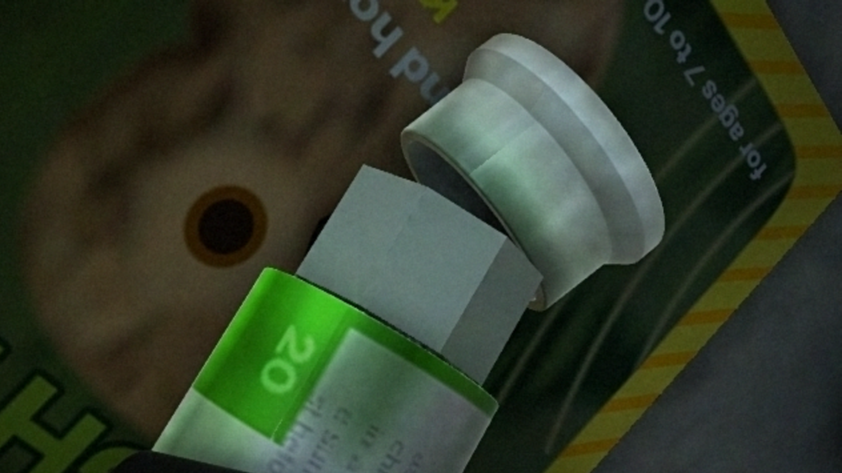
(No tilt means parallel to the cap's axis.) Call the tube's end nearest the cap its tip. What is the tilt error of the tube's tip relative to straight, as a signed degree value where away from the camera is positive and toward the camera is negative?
+1.8°
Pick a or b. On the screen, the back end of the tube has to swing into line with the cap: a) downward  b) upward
b
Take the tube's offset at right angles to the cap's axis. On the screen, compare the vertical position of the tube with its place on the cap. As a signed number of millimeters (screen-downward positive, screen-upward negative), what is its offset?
-1 mm
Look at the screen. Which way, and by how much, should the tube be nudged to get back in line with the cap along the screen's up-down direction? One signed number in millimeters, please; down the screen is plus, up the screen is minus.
+1 mm
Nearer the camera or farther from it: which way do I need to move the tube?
Farther from it.
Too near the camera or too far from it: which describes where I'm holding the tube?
Too near the camera.
